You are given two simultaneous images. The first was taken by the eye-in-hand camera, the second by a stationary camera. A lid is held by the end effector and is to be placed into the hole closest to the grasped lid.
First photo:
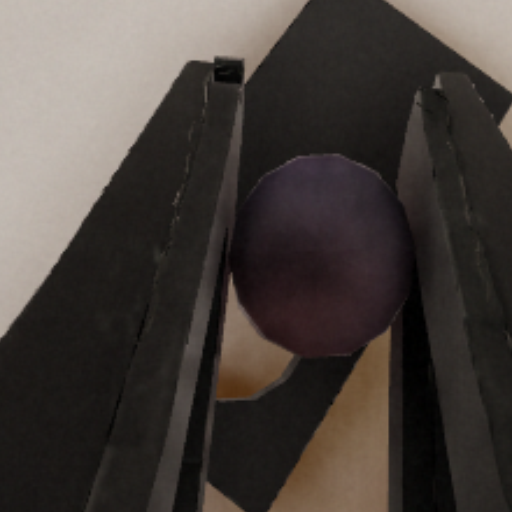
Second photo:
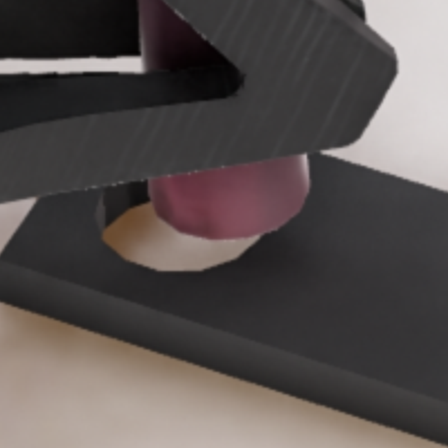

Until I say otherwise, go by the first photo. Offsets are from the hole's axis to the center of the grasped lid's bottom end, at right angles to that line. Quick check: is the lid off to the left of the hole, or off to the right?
It's off to the right.
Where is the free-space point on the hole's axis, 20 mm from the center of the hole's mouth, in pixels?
[261, 302]
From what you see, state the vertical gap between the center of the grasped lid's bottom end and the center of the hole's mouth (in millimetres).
7.4
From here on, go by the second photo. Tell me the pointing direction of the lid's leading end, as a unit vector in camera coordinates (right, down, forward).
[0.05, 0.81, 0.59]
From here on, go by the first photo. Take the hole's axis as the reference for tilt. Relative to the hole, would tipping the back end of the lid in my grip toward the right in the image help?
Yes
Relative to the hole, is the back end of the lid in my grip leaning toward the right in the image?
No
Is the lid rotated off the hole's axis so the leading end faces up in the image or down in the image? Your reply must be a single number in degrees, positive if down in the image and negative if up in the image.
-2
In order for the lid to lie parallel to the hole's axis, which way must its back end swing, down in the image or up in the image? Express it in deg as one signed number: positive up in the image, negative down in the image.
2
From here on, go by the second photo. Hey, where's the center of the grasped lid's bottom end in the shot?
[230, 199]
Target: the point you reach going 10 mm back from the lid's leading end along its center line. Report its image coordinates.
[223, 120]
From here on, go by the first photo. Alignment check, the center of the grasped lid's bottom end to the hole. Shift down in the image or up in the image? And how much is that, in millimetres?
4.0 mm down
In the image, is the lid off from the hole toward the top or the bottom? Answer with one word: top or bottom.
top
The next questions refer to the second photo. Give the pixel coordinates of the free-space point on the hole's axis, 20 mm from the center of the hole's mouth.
[180, 72]
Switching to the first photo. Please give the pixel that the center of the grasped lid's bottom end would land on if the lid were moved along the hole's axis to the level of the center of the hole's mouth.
[294, 273]
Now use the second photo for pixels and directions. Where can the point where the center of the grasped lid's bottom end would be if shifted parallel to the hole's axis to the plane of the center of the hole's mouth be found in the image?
[230, 250]
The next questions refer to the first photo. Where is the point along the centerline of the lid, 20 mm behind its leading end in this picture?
[314, 259]
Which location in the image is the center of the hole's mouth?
[236, 311]
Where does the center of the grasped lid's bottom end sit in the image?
[305, 268]
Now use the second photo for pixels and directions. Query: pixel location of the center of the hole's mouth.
[181, 213]
